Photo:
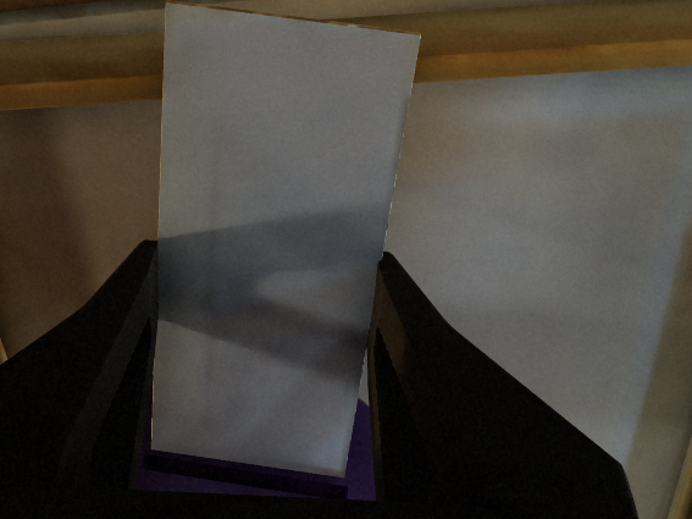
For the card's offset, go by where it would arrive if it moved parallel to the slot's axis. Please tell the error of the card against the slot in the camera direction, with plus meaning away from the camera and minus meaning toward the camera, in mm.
+1.9 mm
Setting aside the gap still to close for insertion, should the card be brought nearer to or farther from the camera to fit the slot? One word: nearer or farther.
nearer
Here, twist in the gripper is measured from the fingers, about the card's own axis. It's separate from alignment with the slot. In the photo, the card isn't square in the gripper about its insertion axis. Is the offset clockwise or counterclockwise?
Clockwise
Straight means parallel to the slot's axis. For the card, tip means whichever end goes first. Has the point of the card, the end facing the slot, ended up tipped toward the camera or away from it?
Toward the camera
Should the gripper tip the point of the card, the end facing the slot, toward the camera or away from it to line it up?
Away from it
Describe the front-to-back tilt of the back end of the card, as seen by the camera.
Leaning away from the camera
